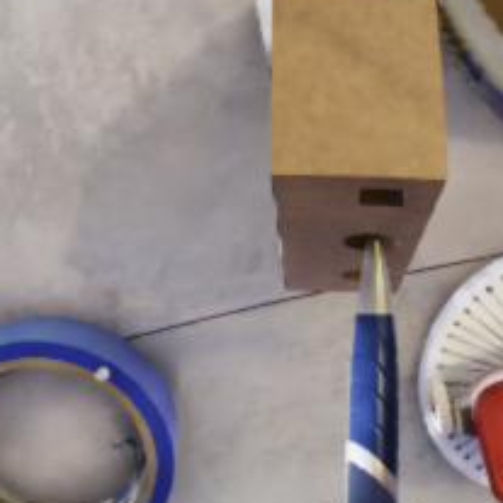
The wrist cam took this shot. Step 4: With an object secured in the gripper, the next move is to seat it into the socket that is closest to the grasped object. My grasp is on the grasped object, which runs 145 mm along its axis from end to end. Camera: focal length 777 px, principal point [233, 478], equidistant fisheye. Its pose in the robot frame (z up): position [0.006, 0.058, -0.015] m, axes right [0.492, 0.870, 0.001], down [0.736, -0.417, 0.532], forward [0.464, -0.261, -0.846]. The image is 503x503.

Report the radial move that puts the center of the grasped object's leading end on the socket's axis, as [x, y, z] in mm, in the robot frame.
[2.7, -1.0, -4.5]
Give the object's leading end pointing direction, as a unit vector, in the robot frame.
[-0.82, 0.45, -0.36]
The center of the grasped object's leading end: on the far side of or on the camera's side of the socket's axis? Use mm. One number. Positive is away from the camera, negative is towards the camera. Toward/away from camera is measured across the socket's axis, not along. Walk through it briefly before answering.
Leading end at [374, 241], socket at [371, 242]
Gap along the axis ≈ 1.4 mm
Pushed straight in, it lands at [374, 235]
Its miss has a component of 7.6 px towards the camera
Scale that way ≈ 1.43 px/mm
Offset = 7.6 / 1.43 = 5.3 mm
So: -5.3
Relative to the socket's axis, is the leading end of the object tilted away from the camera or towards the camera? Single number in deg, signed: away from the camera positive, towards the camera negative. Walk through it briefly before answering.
If it were straight, the object would be seen about 72° from end-on
It's seen about 84° from end-on
Its rear end leans 84 - 72 = 12° away from the camera, so its leading end points towards the camera
So: -12
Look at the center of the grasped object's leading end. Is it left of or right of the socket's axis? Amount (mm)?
Right, 0.5 mm
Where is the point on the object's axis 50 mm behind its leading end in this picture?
[372, 474]
